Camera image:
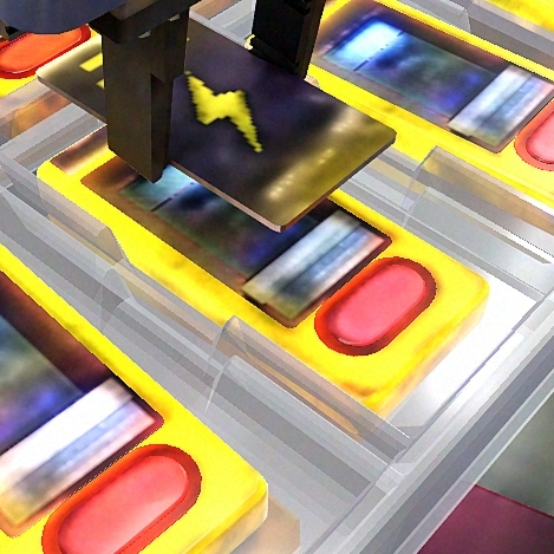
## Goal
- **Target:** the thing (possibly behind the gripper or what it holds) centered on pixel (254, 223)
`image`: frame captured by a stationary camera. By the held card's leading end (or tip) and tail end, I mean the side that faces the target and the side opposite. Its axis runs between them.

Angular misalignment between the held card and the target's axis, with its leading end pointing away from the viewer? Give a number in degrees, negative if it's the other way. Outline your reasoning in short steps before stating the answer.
If it were straight, the held card would be seen about 51° from end-on
It's seen about 52° from end-on
Its tail end leans 52 - 51 = 1° away from the viewer, so its leading end points toward the viewer
Final answer: -1
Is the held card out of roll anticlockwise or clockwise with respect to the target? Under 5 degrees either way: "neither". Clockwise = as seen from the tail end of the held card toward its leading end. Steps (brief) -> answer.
Across its leading end, its midline runs from [99, 40] to [342, 184]
Matched to the target, that would run from [101, 39] to [340, 186]
So it's rolled about 1° anticlockwise
Final answer: neither
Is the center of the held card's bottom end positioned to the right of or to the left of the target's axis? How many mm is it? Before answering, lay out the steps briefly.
Leading end at [213, 107], target at [254, 223]
Gap along the axis ≈ 34.3 mm
Pushed straight on, it lands at [216, 201]
Its miss has a component of 37.7 px to the left
Scale that way ≈ 3.46 px/mm
Offset = 37.7 / 3.46 = 10.9 mm
Final answer: Left, 10.9 mm
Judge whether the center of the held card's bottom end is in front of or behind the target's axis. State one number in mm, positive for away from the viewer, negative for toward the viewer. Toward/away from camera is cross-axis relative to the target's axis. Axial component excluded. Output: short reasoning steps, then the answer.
Leading end at [213, 107], target at [254, 223]
Gap along the axis ≈ 34.3 mm
Pushed straight on, it lands at [216, 201]
Its miss has a component of 22.1 px away from the viewer
Scale that way ≈ 2.42 px/mm
Offset = 22.1 / 2.42 = 9.1 mm
Final answer: +9.1
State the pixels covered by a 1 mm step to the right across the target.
3.5
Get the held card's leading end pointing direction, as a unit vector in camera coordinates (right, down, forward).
[-0.05, 0.65, 0.75]
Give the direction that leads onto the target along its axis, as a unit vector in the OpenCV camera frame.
[-0.04, 0.65, 0.76]
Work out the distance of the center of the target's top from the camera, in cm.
29.1 cm
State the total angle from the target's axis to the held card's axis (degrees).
1 degree
